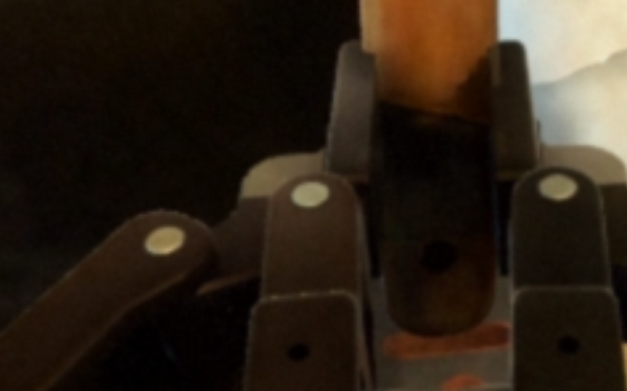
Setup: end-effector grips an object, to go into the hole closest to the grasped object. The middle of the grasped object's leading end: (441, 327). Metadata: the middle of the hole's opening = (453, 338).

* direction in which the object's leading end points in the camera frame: [0.04, 0.78, 0.62]
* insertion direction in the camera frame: [0.04, 0.77, 0.64]
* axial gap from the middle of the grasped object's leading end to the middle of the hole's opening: 1.4 mm
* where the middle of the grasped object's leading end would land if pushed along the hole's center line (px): (441, 332)
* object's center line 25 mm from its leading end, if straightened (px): (436, 229)
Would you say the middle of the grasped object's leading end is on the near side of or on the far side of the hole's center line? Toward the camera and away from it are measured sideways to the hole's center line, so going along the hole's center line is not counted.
far side
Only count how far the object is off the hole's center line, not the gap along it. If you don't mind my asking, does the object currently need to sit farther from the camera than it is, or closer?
closer
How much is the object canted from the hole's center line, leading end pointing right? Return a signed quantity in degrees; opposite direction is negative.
0
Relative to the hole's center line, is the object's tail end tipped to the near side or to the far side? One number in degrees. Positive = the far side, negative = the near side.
1
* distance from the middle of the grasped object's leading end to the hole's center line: 3.4 mm
